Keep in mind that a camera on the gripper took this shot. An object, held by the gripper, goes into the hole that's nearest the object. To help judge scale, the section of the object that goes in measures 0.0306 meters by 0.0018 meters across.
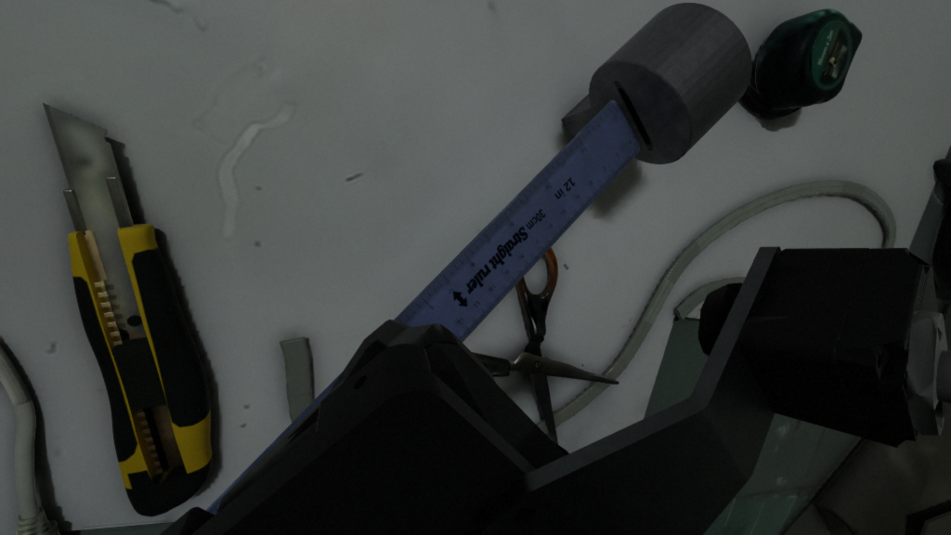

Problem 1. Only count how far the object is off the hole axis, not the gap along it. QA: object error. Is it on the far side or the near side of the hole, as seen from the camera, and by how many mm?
Far side, 1.5 mm

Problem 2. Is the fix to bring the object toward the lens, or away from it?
Toward the lens, 1.5 mm.

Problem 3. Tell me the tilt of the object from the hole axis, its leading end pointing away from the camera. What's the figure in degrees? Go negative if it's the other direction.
+5

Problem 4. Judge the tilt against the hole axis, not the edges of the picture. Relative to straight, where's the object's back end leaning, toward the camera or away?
It's leaning toward the camera.

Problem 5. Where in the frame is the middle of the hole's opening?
(635, 117)

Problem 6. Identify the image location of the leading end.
(628, 124)

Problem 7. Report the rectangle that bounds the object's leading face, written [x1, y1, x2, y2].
[613, 99, 641, 147]

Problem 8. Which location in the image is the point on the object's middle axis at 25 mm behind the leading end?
(596, 157)

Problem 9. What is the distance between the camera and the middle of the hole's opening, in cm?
22.4 cm

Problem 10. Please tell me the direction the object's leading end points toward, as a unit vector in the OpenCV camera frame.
[0.68, -0.71, 0.19]

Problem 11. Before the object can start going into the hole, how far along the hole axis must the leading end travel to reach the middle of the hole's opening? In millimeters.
4.3 mm

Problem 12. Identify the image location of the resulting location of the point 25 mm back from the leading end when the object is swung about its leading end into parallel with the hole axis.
(593, 157)

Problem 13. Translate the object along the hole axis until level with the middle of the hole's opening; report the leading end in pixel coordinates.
(633, 118)
